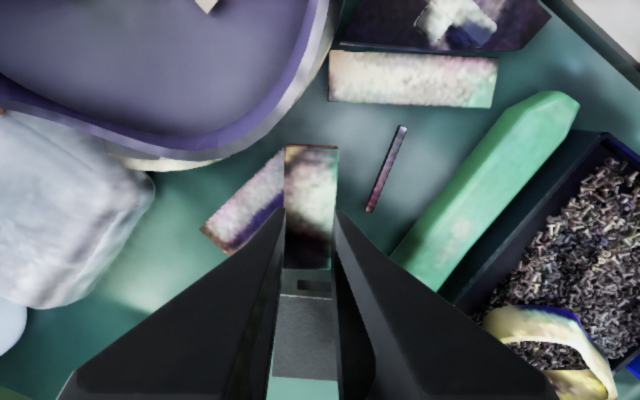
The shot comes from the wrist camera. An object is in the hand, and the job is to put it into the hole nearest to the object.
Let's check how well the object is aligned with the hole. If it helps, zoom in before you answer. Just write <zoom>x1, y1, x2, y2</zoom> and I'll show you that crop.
<zoom>210, 130, 410, 330</zoom>
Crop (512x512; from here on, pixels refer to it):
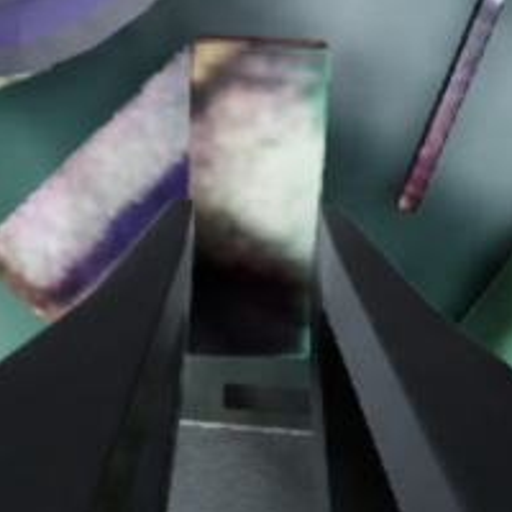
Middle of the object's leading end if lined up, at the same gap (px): (291, 350)
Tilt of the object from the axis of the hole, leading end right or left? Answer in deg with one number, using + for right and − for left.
3
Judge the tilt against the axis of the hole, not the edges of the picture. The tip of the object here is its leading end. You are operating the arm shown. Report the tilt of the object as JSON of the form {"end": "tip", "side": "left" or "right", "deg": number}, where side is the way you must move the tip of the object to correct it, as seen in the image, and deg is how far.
{"end": "tip", "side": "left", "deg": 3}
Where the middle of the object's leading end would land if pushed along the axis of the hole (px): (242, 398)
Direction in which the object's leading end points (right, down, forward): [-0.05, 0.95, 0.30]
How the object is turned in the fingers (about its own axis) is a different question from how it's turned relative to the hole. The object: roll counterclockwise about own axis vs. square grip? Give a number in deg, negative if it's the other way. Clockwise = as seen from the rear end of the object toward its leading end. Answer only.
-1
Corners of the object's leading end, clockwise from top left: (188, 336), (306, 340), (309, 360), (185, 356)
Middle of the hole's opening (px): (284, 400)
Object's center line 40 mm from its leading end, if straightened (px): (276, 93)
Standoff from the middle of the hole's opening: 9 mm
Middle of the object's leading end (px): (247, 348)
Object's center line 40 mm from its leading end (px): (259, 91)
